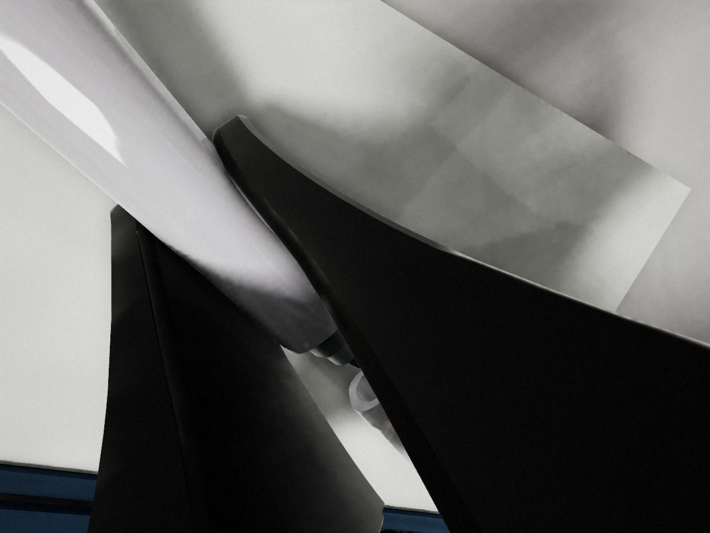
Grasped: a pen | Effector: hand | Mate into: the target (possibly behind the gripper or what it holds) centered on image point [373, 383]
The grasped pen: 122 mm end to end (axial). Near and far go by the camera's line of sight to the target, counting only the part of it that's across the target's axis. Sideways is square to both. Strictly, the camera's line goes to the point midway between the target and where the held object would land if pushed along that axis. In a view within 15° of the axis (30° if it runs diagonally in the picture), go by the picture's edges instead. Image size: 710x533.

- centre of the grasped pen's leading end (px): [359, 367]
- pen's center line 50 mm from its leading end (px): [222, 226]
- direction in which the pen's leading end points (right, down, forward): [0.48, 0.66, 0.57]
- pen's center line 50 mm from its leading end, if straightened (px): [228, 209]

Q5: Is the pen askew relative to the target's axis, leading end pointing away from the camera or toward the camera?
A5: away

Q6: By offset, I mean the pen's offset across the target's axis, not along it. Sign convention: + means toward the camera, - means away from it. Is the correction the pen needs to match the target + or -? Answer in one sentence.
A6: The correction is -.

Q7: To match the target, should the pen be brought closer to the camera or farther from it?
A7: Farther
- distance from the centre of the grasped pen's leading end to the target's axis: 2.8 mm
